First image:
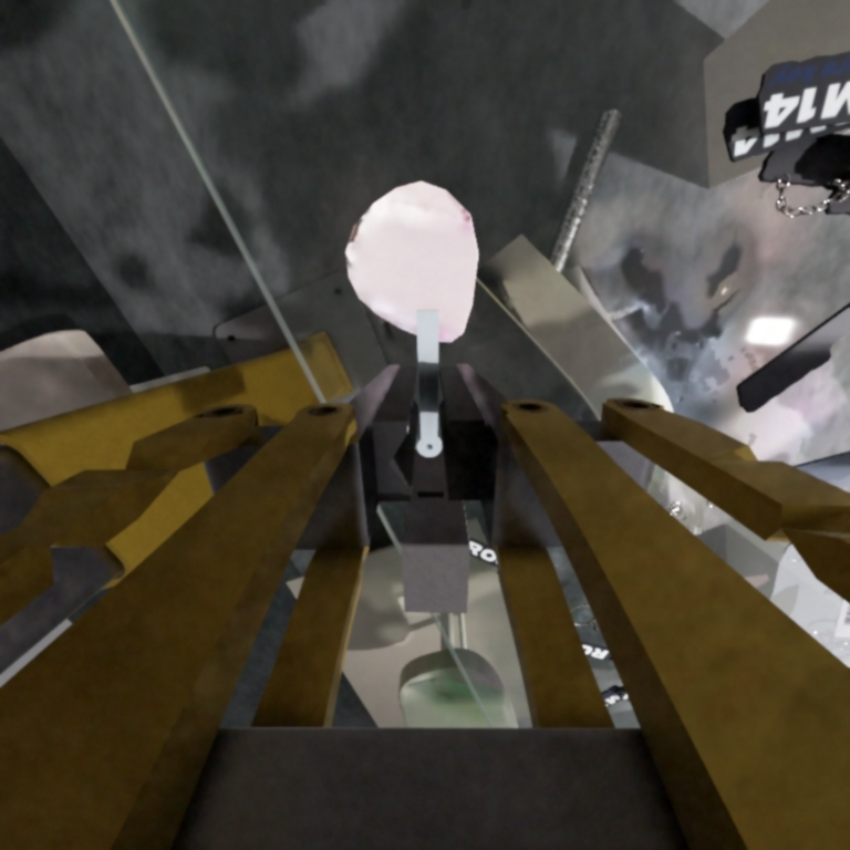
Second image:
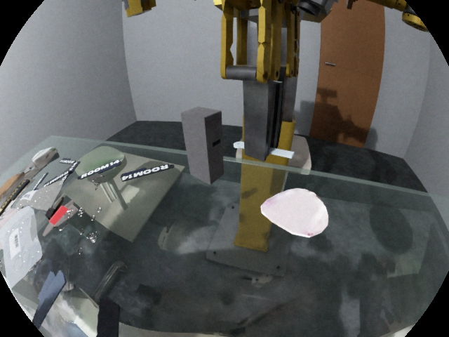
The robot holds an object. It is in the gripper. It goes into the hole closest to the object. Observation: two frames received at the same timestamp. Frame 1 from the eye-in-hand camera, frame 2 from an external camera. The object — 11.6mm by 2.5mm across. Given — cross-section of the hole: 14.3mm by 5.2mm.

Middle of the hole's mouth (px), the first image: (430, 494)
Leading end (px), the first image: (429, 455)
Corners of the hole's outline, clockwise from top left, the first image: (417, 491), (443, 491), (444, 497), (416, 497)
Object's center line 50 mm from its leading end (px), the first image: (428, 353)
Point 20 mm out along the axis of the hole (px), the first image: (430, 461)
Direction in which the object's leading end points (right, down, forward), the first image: [0.02, 0.87, 0.49]
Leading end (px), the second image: (234, 144)
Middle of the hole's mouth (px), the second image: (216, 142)
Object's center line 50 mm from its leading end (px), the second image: (276, 151)
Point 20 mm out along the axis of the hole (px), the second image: (230, 147)
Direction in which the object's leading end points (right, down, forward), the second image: [-0.77, -0.22, 0.59]
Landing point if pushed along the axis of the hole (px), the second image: (216, 138)
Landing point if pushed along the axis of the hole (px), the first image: (429, 501)

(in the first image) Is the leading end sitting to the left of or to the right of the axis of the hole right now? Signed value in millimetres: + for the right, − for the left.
-0.3

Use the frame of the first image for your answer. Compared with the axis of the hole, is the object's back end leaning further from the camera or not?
No

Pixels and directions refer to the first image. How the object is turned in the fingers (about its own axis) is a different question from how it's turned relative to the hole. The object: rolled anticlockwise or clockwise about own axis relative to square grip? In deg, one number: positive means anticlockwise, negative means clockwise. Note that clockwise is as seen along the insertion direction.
0

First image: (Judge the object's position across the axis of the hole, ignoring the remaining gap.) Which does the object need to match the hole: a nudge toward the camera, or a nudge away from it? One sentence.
It needs a nudge away from the camera.

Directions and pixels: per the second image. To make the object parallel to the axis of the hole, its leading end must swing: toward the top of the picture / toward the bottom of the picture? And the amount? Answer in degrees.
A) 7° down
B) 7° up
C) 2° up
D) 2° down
B

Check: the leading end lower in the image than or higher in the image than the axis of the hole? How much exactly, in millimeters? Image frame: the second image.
Higher, 5.3 mm

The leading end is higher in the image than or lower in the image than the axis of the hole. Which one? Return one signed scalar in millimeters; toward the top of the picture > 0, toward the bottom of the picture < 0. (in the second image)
5.3
